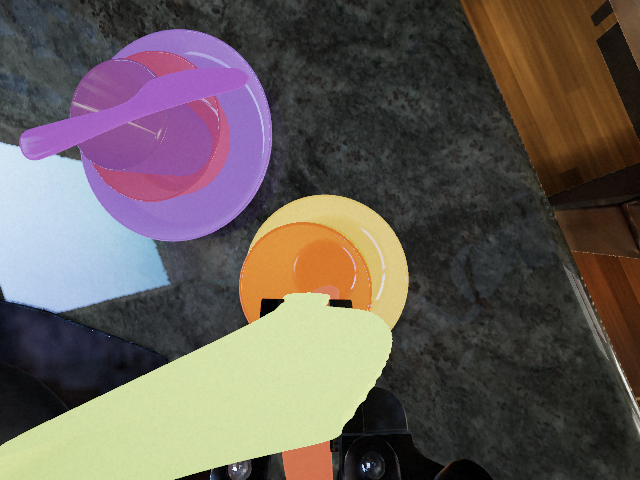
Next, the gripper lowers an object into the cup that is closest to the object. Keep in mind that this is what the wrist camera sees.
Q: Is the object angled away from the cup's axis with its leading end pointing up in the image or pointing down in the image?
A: down
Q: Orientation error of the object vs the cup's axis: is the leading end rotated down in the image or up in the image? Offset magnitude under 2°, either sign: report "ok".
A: down
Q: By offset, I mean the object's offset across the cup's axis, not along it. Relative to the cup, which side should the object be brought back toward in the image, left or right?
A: Left
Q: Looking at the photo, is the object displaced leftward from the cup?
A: No
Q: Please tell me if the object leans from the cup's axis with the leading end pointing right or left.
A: left
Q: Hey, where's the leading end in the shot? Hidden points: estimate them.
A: [308, 295]
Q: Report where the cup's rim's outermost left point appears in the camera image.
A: [241, 288]
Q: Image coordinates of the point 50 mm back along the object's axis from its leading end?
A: [305, 300]
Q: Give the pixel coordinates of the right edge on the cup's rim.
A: [369, 292]
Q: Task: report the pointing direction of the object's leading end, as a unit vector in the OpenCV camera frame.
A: [-0.01, 0.13, 0.99]
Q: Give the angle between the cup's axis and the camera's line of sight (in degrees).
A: 16°
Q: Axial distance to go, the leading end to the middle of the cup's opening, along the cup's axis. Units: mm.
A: 6.9 mm
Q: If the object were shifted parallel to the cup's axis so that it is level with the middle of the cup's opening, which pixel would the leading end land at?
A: [311, 293]
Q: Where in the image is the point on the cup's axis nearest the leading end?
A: [300, 292]
